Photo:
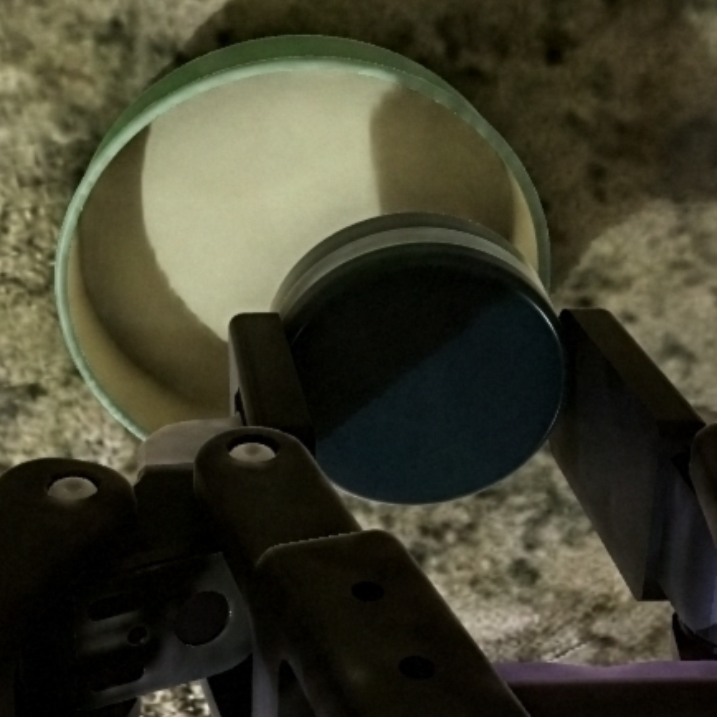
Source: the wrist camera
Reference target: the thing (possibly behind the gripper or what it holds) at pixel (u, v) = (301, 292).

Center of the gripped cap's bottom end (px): [405, 336]
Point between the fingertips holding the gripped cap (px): [409, 373]
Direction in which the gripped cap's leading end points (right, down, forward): [0.01, -0.43, 0.90]
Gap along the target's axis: 8.6 mm
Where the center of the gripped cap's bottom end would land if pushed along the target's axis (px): [397, 304]
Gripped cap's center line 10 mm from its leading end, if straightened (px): [417, 377]
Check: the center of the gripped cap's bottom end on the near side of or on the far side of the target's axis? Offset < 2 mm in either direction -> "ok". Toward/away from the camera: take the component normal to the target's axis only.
Far side
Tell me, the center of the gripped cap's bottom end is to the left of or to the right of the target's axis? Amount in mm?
Right, 13.4 mm
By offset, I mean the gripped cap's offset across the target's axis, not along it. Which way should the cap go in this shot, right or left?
It should go left.
